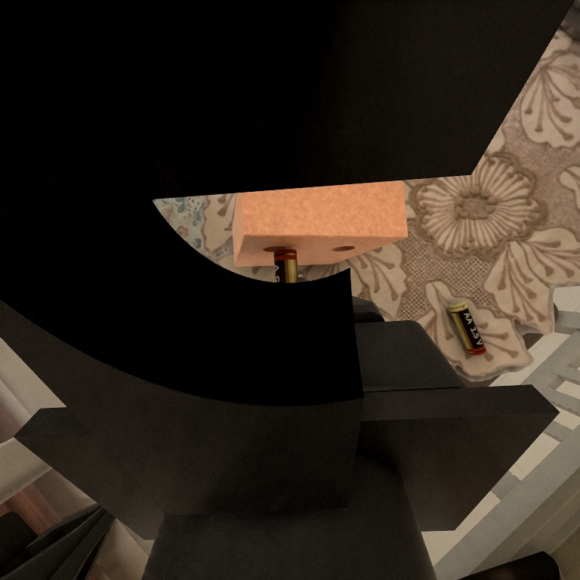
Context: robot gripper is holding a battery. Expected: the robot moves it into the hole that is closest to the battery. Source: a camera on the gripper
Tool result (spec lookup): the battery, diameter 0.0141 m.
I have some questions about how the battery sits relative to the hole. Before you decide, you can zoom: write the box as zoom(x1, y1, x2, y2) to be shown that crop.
zoom(240, 200, 340, 300)
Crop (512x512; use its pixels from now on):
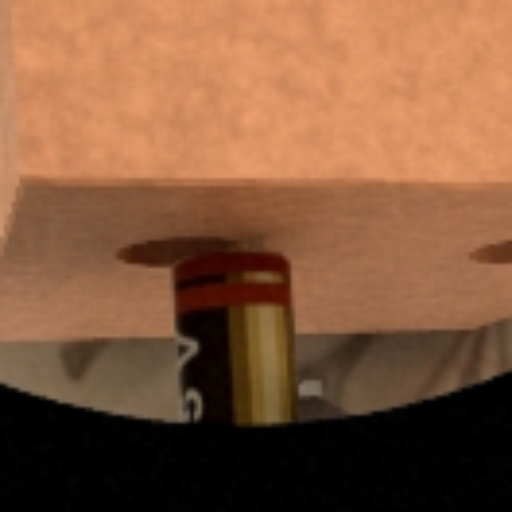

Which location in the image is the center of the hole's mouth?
[181, 252]

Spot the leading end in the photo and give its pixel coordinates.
[230, 259]

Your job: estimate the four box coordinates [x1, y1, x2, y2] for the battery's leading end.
[170, 246, 289, 270]

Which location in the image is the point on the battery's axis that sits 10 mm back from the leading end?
[235, 343]

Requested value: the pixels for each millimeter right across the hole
8.3

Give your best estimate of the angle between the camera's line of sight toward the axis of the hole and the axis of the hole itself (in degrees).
78

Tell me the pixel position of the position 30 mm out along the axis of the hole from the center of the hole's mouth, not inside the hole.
[197, 500]

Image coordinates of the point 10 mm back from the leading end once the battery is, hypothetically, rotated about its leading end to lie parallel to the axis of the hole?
[235, 342]

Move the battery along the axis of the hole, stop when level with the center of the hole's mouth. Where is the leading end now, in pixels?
[229, 244]

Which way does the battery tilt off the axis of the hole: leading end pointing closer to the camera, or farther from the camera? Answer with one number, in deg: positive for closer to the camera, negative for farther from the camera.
+1

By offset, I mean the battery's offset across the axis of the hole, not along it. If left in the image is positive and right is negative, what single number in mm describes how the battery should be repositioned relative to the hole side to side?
+5.8 mm

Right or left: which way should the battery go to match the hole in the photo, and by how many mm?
Left, 5.8 mm
